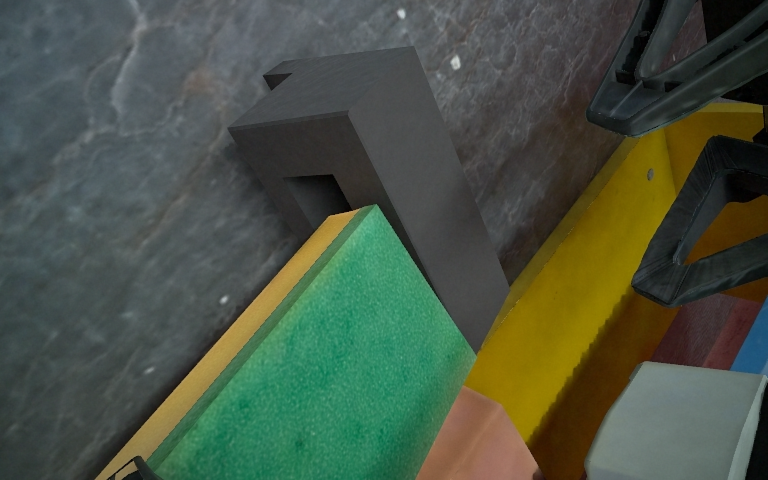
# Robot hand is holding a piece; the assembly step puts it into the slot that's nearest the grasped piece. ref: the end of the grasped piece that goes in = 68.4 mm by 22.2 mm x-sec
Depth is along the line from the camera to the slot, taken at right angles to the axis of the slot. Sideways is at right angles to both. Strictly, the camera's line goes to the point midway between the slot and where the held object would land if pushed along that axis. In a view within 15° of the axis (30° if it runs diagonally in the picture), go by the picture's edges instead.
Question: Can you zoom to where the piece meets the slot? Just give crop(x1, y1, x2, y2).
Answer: crop(210, 50, 640, 480)
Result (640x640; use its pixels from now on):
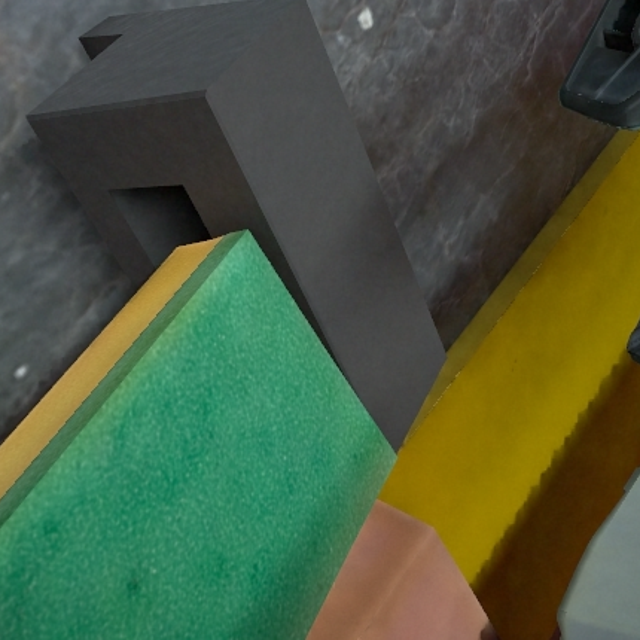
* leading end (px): (292, 353)
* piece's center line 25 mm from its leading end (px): (236, 437)
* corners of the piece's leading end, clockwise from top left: (178, 243), (248, 228), (399, 457), (327, 453)
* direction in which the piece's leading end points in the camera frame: [0.49, -0.65, 0.59]
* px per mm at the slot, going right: 4.2
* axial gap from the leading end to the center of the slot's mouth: 3.4 mm
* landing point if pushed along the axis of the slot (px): (299, 343)

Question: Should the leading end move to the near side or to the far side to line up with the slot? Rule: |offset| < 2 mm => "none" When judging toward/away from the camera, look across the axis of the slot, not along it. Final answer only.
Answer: far side

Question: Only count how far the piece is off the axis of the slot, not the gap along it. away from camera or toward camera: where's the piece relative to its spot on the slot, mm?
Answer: toward camera, 9.8 mm

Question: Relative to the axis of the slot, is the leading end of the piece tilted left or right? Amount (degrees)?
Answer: 0 deg

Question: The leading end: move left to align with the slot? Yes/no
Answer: yes

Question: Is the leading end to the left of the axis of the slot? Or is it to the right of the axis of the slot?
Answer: right

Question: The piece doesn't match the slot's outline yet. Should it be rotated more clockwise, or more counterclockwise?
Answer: It should be rotated more clockwise.

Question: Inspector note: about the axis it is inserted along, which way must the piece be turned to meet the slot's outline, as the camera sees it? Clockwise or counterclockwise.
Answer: clockwise

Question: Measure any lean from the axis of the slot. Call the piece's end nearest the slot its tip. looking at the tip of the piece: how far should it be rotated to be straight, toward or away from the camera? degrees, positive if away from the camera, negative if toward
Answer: -2°

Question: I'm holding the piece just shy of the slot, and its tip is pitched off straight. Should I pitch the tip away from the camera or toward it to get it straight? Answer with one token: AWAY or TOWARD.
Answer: TOWARD
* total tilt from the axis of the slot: 2 deg
